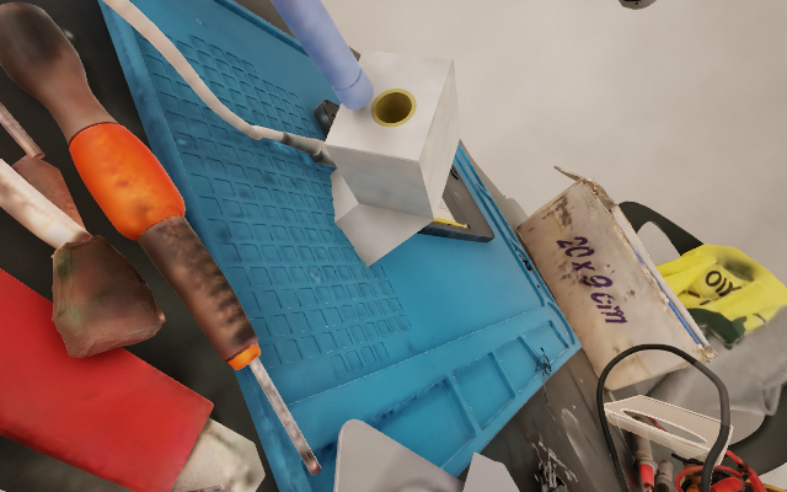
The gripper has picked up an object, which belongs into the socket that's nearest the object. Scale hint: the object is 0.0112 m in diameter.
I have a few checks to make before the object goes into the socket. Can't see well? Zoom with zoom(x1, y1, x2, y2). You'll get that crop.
zoom(250, 0, 450, 200)
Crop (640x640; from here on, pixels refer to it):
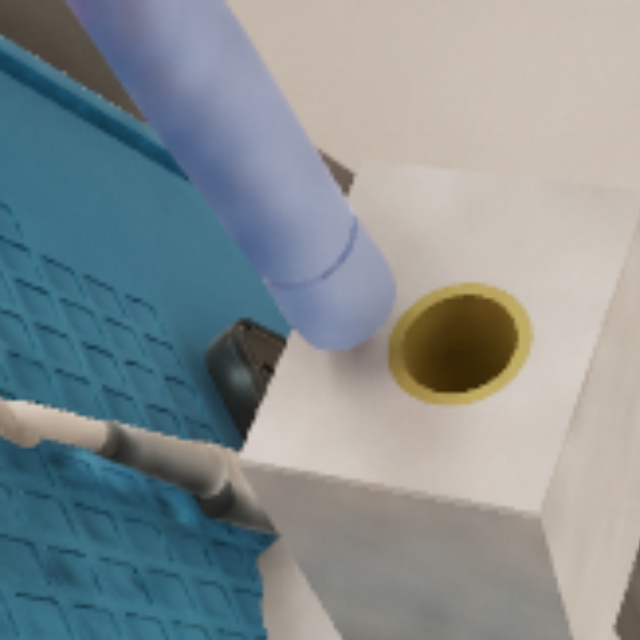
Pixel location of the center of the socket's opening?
[459, 343]
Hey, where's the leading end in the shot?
[350, 310]
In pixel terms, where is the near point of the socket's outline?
[476, 389]
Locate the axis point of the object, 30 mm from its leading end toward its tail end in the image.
[200, 83]
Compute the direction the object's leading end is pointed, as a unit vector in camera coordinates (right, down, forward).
[0.33, 0.30, 0.90]
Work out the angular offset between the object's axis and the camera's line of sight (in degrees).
43 degrees
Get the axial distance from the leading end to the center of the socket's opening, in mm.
4.4 mm
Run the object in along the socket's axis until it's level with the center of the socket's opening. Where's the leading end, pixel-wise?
[361, 338]
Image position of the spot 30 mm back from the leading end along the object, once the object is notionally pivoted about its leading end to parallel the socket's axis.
[249, 60]
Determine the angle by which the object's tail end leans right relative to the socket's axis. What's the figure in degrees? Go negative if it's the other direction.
-8
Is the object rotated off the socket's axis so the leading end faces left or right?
right
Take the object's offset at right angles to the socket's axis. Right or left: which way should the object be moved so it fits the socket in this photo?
right
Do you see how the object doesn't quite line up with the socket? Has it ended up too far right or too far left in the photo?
It's ended up too far left.
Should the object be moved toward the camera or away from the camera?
toward the camera
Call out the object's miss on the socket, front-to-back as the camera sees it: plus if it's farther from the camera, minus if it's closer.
+4.9 mm
